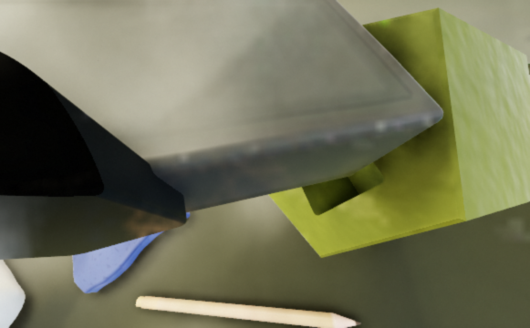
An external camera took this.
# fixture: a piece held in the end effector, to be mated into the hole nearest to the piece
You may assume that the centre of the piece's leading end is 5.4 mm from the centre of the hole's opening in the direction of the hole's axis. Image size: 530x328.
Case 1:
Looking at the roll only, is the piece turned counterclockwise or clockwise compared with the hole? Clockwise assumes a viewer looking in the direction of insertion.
Clockwise

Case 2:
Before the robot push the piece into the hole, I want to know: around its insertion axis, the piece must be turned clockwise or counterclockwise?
Counterclockwise

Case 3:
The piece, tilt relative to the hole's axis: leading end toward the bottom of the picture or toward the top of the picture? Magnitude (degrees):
11° up

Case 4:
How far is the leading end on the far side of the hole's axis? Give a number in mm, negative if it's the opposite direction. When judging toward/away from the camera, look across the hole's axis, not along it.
-14.2

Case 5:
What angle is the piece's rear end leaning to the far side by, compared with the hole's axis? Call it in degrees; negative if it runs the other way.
8

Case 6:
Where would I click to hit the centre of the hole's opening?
x=310, y=144

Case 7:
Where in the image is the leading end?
x=342, y=86

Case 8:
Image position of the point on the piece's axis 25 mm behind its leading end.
x=267, y=95

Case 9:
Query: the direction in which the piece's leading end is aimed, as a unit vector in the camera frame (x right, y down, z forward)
[0.97, -0.18, 0.18]

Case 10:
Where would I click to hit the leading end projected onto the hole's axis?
x=300, y=143

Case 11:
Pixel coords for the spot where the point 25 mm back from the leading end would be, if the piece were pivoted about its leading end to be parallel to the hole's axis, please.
x=273, y=74

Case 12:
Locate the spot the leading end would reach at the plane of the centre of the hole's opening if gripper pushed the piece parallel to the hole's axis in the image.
x=354, y=88
